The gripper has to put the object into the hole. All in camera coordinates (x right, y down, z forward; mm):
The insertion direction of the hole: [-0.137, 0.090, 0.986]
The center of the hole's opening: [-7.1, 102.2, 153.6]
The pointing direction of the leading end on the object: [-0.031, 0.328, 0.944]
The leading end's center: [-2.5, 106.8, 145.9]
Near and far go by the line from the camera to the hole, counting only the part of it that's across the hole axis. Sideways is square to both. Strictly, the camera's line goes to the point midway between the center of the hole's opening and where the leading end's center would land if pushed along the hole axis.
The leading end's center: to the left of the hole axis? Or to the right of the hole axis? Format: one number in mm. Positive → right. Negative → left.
+2.6

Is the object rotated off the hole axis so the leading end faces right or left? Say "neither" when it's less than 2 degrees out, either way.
right

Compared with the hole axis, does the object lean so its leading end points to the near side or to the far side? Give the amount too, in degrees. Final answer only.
15 degrees to the far side

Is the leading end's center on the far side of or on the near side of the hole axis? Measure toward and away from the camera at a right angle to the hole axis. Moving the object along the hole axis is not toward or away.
far side
